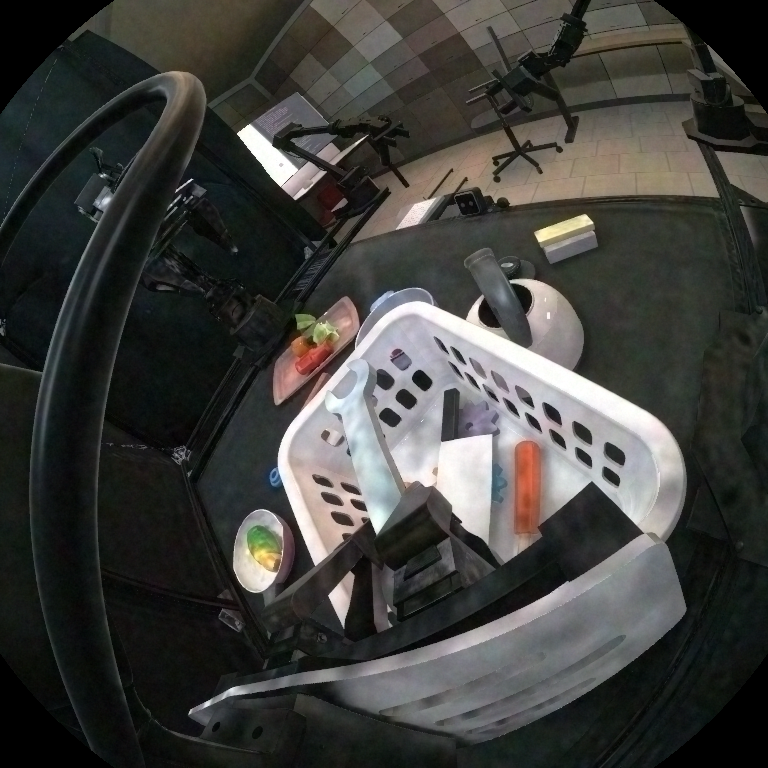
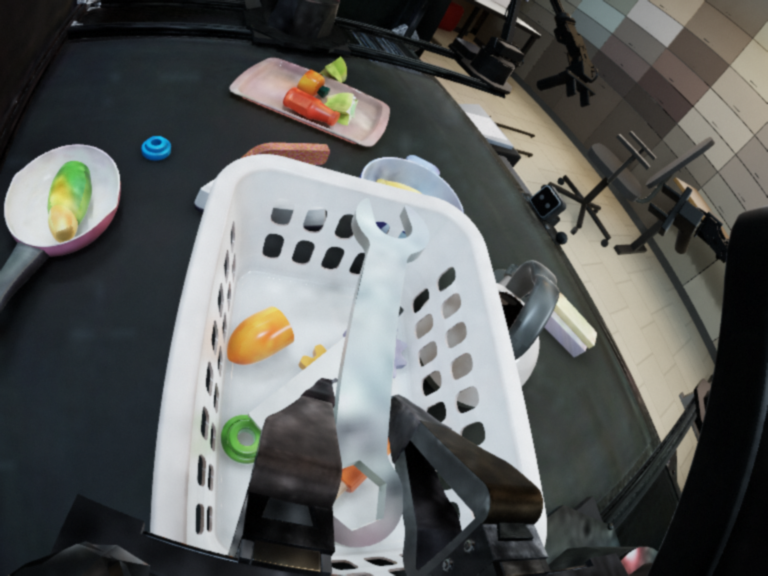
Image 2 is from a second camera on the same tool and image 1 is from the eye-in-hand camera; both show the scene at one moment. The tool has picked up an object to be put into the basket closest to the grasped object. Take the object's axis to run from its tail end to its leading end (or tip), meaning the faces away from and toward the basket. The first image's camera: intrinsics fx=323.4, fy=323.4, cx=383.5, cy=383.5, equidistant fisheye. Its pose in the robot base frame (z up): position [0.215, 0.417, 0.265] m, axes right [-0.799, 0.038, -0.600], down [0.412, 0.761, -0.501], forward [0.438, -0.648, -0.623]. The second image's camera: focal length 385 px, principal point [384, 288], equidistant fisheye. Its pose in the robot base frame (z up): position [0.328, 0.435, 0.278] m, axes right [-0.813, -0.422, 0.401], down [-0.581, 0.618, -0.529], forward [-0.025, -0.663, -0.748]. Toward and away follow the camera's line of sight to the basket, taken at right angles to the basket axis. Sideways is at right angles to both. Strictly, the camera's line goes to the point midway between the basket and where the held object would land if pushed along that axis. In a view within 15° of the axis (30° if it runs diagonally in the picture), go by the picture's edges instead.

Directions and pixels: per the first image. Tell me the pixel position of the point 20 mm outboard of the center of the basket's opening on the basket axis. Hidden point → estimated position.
[393, 450]
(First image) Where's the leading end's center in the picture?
[383, 460]
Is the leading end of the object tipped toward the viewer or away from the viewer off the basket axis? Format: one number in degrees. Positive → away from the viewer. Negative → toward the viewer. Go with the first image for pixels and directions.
-4
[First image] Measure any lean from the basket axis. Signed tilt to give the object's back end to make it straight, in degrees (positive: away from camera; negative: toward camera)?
-4°
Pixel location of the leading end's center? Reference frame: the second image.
[377, 337]
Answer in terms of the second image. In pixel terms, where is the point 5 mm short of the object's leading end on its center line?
[380, 332]
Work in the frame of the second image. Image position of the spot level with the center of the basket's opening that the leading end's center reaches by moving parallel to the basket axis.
[359, 357]
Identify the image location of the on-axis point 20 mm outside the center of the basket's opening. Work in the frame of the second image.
[387, 337]
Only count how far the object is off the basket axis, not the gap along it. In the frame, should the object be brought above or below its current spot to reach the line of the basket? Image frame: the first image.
Above
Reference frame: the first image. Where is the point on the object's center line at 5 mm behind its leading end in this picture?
[377, 457]
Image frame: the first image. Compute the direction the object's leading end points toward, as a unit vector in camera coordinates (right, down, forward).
[0.65, 0.49, 0.58]
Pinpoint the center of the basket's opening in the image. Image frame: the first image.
[411, 462]
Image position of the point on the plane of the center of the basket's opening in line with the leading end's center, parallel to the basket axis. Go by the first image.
[406, 473]
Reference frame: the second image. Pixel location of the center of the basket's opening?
[372, 353]
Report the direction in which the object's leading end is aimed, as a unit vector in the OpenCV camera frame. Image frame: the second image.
[-0.35, 0.58, 0.73]
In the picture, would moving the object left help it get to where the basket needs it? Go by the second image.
No
